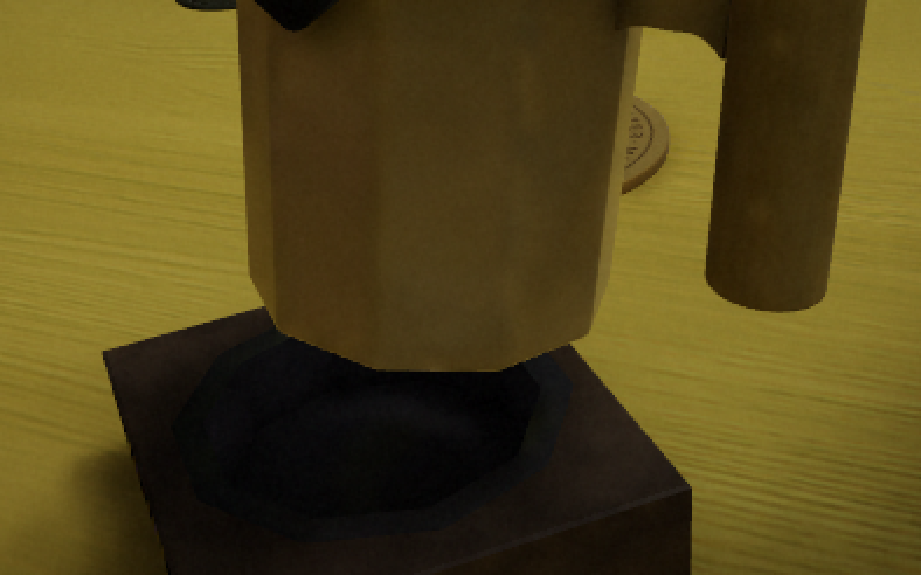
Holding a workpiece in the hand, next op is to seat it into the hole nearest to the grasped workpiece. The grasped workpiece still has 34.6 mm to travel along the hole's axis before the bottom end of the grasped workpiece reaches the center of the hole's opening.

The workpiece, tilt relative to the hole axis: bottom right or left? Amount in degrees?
8° left
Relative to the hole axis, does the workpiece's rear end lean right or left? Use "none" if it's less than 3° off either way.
right
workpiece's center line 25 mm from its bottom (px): (433, 183)
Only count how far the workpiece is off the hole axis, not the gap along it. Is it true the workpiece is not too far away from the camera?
Yes
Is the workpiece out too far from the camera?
No
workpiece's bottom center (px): (429, 285)
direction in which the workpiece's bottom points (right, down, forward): [-0.03, 0.85, 0.52]
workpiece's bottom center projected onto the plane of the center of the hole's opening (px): (443, 406)
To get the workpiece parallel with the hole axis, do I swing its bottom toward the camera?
no
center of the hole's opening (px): (371, 405)
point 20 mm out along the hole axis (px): (360, 338)
